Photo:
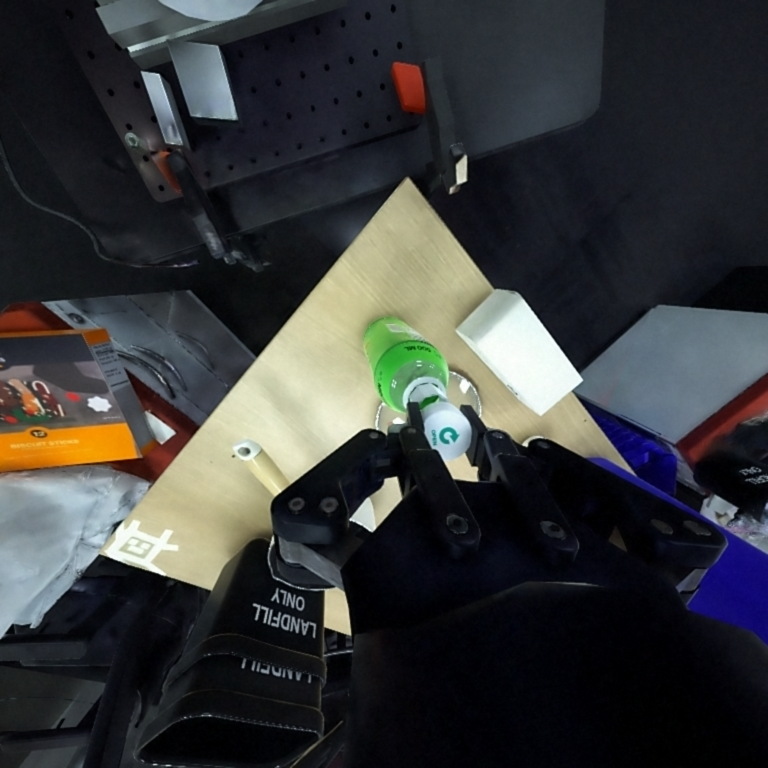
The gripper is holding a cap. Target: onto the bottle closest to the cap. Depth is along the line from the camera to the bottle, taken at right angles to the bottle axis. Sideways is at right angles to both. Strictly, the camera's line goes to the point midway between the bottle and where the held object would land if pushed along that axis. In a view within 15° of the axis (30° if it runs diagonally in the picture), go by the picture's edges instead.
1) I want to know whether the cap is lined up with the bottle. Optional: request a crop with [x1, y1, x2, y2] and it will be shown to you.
[370, 360, 470, 460]
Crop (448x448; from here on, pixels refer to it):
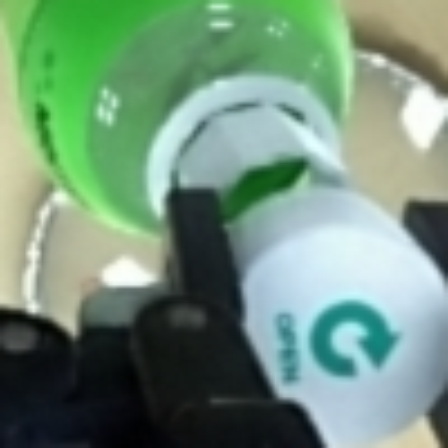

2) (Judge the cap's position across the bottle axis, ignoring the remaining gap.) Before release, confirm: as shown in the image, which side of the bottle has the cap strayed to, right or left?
Left

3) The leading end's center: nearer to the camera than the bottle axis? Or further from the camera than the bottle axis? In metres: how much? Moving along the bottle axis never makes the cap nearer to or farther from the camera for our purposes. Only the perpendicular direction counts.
further, 0.0032 m

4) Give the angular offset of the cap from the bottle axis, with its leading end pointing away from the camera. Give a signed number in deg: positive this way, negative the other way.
17

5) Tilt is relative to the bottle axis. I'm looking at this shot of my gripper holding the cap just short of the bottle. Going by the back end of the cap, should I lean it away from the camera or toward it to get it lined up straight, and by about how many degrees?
Away from the camera, 17°

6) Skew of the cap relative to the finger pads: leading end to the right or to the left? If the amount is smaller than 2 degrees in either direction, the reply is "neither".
neither
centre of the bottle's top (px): x=281, y=222
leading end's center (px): x=310, y=288
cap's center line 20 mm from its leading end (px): x=339, y=338
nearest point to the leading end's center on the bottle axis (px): x=310, y=266
